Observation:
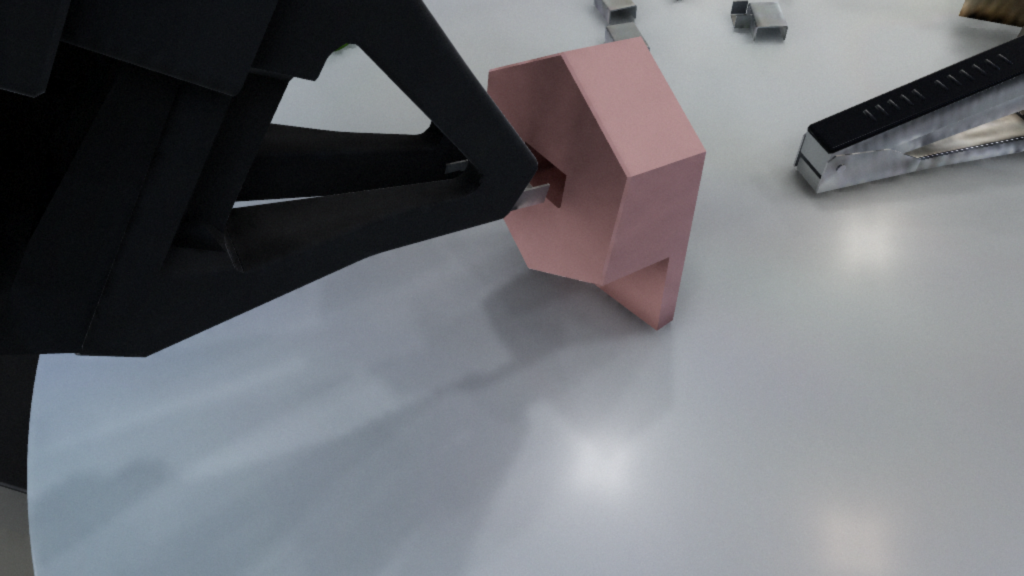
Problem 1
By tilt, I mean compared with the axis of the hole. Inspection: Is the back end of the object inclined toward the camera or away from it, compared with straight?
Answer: The back end is inclined 2° away from the camera.
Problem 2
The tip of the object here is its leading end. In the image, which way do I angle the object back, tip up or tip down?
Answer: Tip up
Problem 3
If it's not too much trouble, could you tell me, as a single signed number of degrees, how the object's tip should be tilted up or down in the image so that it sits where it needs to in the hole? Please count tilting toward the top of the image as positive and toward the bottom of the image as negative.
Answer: +3°
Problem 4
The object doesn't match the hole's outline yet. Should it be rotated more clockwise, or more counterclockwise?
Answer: It should be rotated more counterclockwise.
